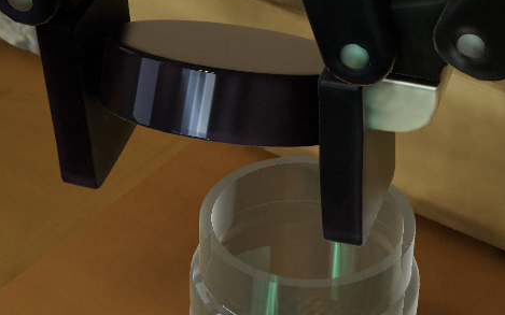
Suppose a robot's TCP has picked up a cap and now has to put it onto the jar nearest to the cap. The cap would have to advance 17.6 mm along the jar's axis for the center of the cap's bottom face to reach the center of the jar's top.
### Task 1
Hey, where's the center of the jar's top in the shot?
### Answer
(307, 218)
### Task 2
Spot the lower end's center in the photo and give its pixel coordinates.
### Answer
(225, 113)
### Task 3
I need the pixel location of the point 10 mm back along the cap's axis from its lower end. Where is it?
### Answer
(232, 57)
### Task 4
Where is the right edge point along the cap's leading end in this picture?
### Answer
(351, 129)
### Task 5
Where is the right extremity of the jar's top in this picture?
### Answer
(416, 221)
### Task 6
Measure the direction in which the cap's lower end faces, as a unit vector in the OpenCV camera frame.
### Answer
[-0.13, 0.95, 0.29]
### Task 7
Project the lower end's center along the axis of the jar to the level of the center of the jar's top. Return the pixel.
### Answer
(224, 195)
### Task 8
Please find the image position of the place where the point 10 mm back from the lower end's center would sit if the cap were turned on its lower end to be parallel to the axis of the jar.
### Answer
(226, 64)
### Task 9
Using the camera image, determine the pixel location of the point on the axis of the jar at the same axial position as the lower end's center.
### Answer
(311, 136)
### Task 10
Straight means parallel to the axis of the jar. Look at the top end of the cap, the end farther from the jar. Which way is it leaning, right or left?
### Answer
Right
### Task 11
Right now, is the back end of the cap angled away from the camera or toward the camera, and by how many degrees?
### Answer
Away from the camera, 21 degrees
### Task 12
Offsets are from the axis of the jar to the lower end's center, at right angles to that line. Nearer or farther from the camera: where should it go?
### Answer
nearer
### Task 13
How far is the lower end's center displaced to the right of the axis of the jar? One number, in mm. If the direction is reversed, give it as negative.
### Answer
-15
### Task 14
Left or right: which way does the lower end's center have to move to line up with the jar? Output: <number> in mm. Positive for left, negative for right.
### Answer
-15
